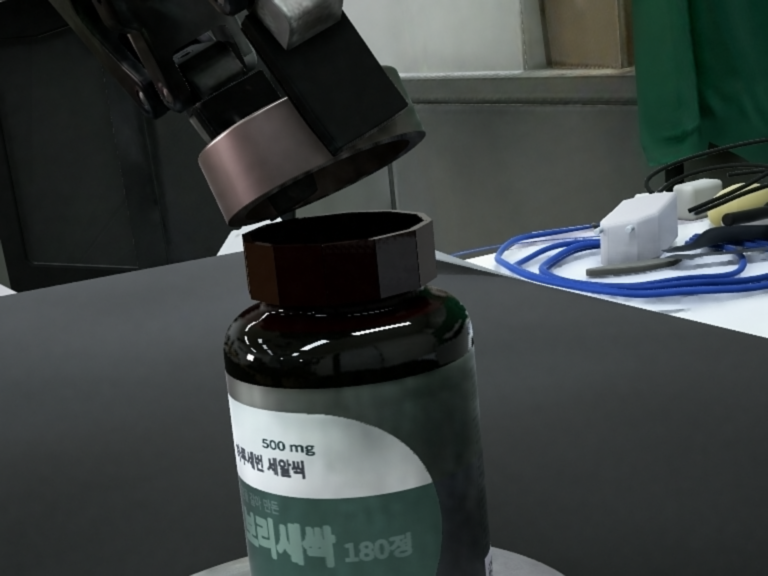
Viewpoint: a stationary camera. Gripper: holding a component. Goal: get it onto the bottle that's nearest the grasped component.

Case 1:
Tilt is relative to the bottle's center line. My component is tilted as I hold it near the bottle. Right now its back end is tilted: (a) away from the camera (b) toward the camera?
a

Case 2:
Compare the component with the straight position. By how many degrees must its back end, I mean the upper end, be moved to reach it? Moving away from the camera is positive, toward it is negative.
-16°

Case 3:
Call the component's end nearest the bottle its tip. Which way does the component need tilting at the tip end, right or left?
Left

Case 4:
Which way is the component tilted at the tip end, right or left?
Right

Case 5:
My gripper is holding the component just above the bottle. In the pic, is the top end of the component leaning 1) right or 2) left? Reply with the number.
2

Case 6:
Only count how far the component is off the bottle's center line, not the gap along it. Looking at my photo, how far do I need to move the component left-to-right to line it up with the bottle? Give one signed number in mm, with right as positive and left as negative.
+1.0 mm

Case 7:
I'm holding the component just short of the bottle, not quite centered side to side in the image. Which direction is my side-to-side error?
Leftward.

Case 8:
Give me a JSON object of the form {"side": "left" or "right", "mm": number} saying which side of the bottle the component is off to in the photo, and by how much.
{"side": "left", "mm": 1.0}
